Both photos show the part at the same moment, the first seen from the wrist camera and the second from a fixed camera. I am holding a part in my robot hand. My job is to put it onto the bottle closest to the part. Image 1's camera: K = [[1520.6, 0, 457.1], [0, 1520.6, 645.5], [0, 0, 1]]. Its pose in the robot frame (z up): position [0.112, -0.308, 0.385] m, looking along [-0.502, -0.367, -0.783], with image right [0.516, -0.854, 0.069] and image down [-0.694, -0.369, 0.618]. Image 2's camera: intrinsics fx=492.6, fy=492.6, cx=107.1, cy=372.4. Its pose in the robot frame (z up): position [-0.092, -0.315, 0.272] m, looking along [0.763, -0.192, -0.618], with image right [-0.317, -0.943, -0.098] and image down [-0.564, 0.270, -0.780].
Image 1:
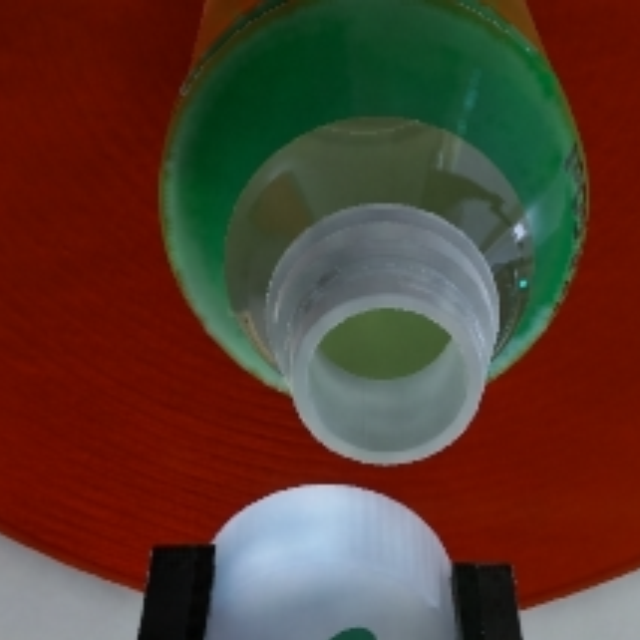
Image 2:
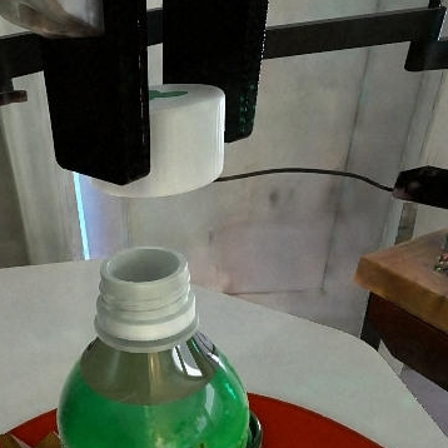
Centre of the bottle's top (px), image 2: (142, 264)
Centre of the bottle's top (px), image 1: (387, 382)
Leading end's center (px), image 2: (155, 175)
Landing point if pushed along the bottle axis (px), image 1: (327, 463)
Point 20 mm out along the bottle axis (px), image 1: (393, 463)
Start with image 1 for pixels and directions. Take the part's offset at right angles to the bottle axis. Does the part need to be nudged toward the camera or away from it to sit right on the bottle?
Toward it
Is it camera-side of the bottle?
No.
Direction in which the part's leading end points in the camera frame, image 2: [0.10, 0.78, 0.61]
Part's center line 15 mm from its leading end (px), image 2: (151, 102)
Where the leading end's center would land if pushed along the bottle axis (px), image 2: (159, 286)
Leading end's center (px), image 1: (327, 588)
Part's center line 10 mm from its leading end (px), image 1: (327, 639)
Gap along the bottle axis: 29 mm
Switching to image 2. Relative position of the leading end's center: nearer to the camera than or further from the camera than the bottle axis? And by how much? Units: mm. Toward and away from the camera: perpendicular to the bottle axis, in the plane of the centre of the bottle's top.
Nearer, 14 mm
